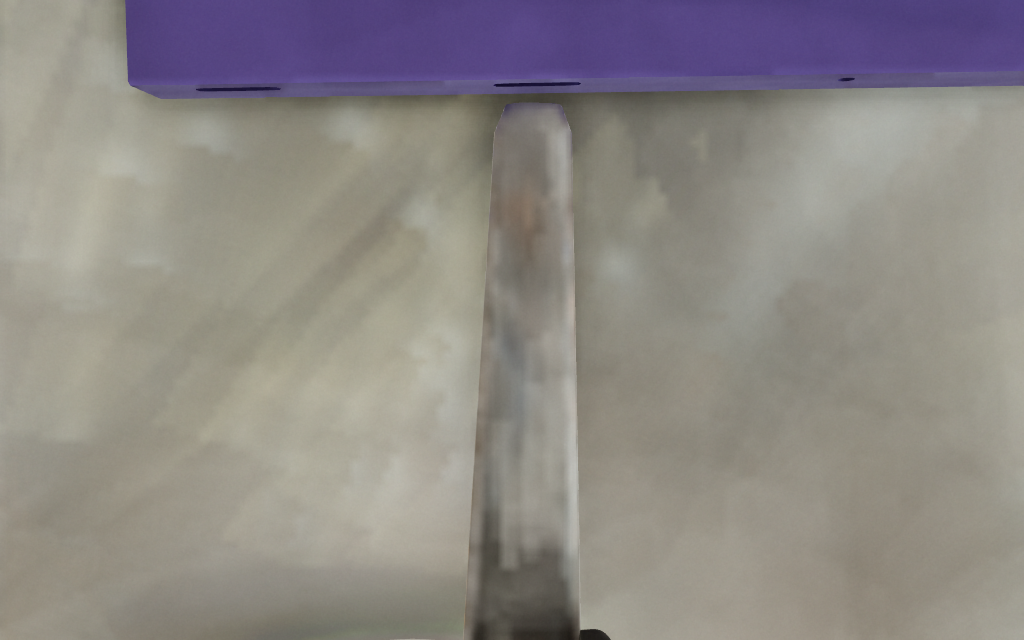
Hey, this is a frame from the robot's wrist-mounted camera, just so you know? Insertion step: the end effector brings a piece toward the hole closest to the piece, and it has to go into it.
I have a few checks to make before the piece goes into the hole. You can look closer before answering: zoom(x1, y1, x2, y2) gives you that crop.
zoom(350, 0, 730, 380)
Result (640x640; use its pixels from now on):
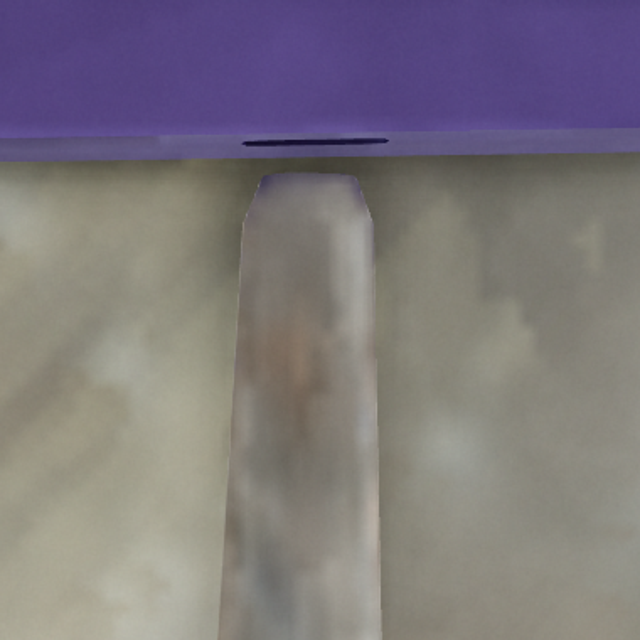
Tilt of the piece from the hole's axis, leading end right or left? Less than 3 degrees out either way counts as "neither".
neither
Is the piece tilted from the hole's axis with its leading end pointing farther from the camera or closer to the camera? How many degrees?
farther, 11 degrees
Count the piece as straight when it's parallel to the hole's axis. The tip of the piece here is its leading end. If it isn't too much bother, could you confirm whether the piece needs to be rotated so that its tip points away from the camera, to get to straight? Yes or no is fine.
No
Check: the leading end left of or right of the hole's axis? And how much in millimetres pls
left, 0.5 mm
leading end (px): (309, 175)
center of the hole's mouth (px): (315, 142)
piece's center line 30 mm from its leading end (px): (301, 528)
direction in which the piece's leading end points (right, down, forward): [0.02, -0.99, 0.13]
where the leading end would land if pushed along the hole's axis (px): (308, 146)
